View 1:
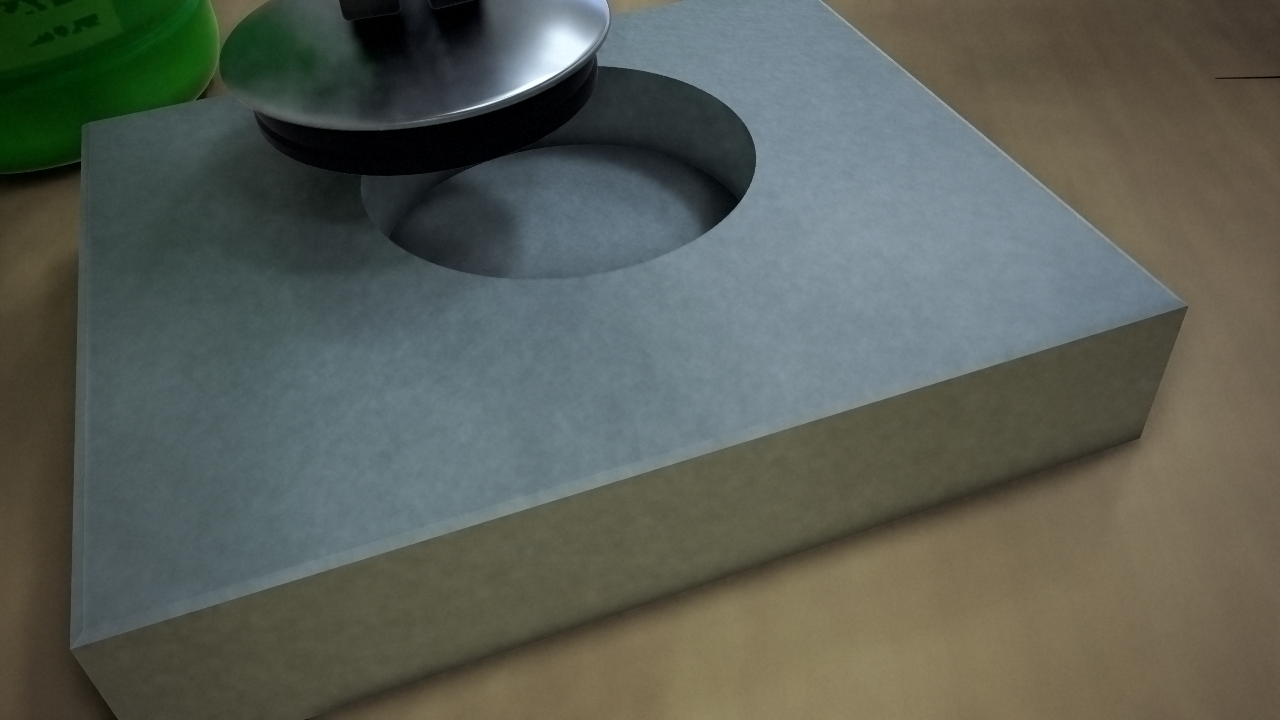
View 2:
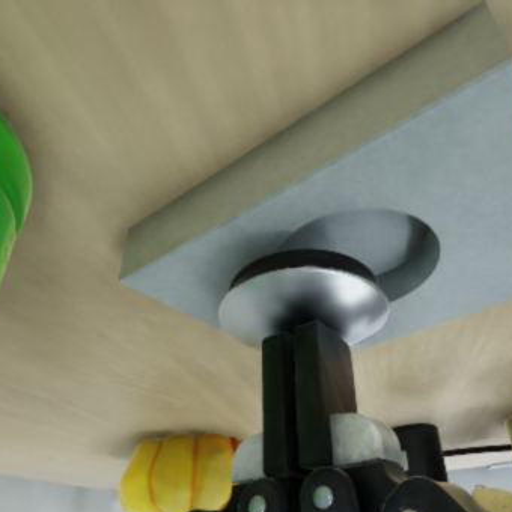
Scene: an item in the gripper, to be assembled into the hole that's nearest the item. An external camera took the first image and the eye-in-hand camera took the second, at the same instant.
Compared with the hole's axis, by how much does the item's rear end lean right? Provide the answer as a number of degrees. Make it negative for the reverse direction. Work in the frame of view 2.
-1

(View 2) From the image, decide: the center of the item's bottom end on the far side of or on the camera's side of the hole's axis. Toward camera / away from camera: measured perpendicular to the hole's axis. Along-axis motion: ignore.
camera's side

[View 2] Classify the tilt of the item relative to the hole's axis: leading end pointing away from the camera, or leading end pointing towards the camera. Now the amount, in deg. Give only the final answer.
away, 1°

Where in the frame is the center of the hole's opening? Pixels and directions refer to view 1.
(558, 158)

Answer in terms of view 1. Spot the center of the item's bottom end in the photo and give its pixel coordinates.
(429, 86)

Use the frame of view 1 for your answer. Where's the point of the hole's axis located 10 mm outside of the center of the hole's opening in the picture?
(551, 93)

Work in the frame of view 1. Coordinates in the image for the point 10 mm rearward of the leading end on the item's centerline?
(415, 16)

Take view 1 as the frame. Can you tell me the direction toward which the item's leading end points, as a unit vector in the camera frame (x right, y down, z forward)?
[0.06, 0.75, 0.66]

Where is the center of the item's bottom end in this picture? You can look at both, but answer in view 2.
(304, 296)

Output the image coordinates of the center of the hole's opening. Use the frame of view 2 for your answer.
(356, 268)

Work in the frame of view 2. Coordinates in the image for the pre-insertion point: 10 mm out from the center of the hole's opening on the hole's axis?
(360, 294)

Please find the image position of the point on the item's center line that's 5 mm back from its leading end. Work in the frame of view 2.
(305, 310)

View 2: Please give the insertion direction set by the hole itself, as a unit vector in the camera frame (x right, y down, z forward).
[-0.10, -0.88, 0.47]

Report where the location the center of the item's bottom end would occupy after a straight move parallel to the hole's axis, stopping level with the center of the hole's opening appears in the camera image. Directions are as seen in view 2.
(303, 271)

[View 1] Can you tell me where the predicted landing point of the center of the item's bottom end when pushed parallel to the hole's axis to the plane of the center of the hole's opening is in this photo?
(441, 148)

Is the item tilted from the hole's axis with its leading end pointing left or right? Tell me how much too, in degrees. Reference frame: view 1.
right, 1°

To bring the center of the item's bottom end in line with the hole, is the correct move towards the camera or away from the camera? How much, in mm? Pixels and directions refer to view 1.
towards, 7 mm
